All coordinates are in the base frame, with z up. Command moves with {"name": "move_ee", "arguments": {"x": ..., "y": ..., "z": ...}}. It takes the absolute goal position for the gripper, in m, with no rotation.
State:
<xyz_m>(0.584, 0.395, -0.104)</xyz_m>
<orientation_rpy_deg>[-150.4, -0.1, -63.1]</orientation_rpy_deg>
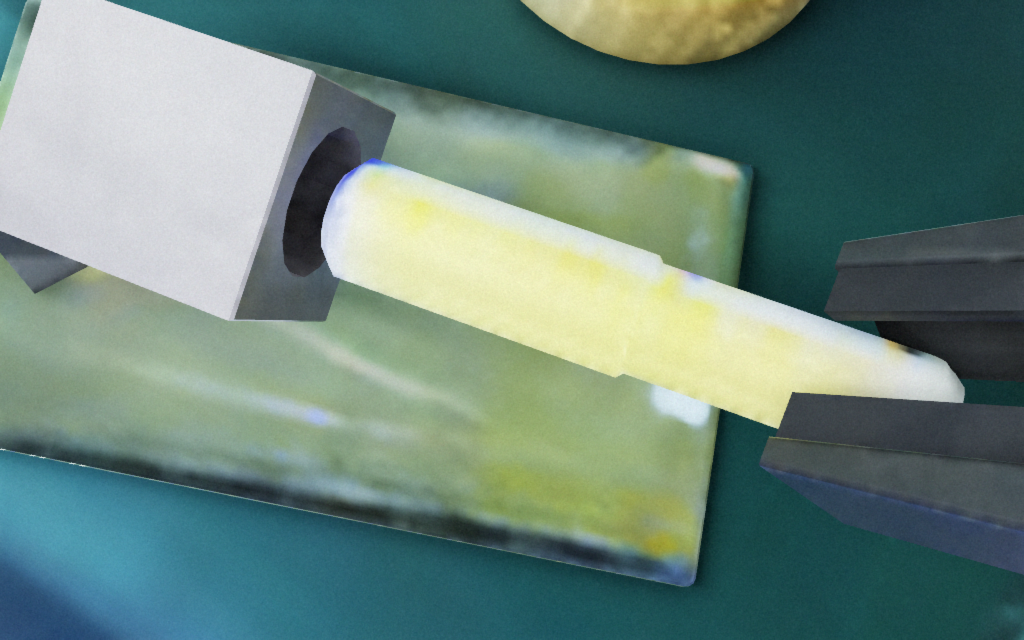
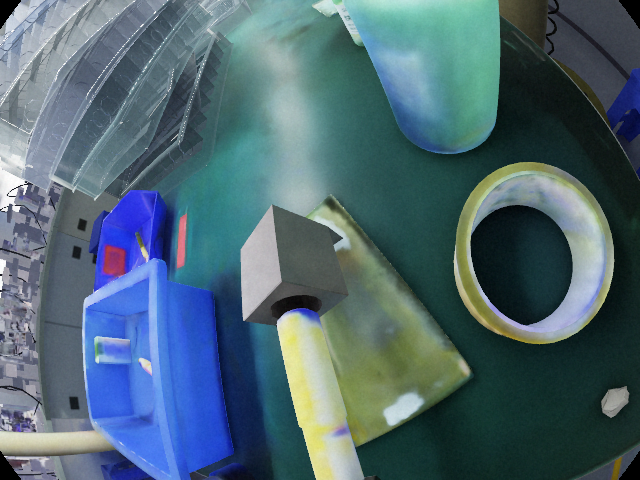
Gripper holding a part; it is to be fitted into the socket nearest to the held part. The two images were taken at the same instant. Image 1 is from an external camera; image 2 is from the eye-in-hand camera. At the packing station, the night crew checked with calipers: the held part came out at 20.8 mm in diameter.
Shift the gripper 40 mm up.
{"name": "move_ee", "arguments": {"x": 0.584, "y": 0.395, "z": -0.064}}

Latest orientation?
[-150.4, -0.1, -63.1]
